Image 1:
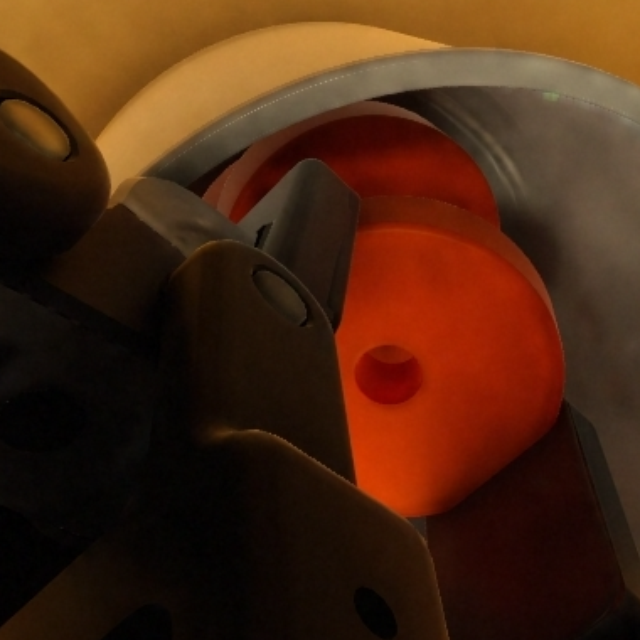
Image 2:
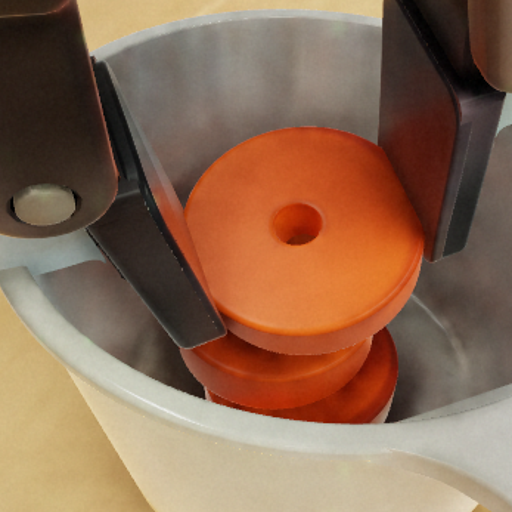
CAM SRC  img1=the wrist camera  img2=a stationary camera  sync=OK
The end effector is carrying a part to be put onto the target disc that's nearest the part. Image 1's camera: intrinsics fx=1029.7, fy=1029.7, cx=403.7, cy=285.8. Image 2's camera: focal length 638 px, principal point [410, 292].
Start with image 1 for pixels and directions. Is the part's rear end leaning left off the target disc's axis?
yes
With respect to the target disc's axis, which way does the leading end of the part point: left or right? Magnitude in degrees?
right, 18°
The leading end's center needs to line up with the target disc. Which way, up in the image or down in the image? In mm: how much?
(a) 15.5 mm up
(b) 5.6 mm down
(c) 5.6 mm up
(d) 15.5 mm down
c
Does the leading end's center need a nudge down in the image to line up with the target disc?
no
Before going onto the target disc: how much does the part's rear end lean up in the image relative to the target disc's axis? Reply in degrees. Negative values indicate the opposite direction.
-1
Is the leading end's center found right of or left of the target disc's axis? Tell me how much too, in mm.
right, 0.4 mm
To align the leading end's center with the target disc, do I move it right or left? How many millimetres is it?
left, 0.4 mm
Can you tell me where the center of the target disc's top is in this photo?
[367, 258]
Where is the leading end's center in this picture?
[399, 340]
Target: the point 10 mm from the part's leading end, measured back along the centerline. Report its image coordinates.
[397, 382]
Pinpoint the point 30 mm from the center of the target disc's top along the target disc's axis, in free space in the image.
[443, 362]
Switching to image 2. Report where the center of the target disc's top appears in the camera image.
[278, 293]
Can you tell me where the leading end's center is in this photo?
[310, 251]
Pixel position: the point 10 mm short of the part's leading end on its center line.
[304, 220]
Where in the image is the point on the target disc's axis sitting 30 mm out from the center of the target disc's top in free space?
[279, 159]
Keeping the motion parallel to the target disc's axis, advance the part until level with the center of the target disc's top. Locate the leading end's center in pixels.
[307, 302]
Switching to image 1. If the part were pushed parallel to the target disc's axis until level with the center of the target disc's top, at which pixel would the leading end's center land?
[370, 297]
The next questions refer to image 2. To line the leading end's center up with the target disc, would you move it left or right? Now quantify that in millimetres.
left, 5.2 mm
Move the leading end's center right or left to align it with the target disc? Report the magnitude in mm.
left, 5.2 mm
